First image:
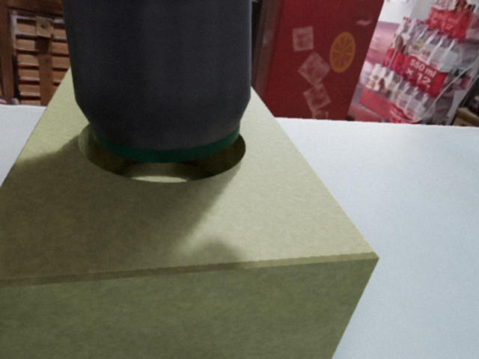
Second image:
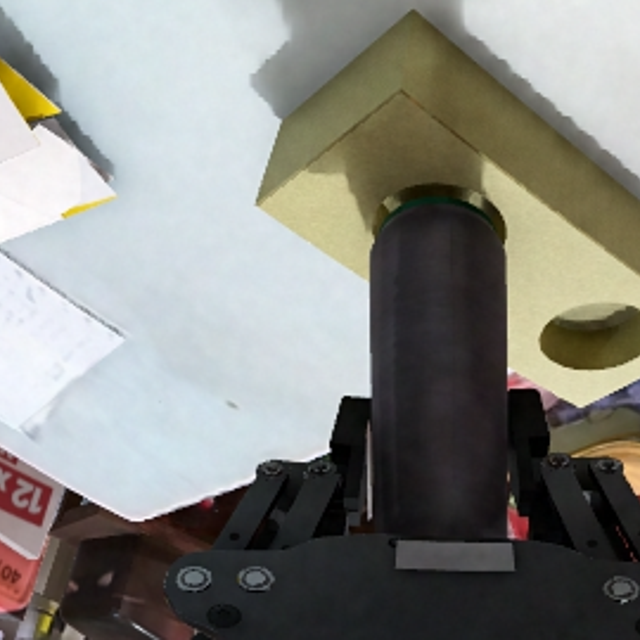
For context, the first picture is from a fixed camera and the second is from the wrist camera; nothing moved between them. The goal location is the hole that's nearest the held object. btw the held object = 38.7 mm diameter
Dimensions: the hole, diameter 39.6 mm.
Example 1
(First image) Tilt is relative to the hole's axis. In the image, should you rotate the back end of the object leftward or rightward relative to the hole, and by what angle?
Rightward, 5°
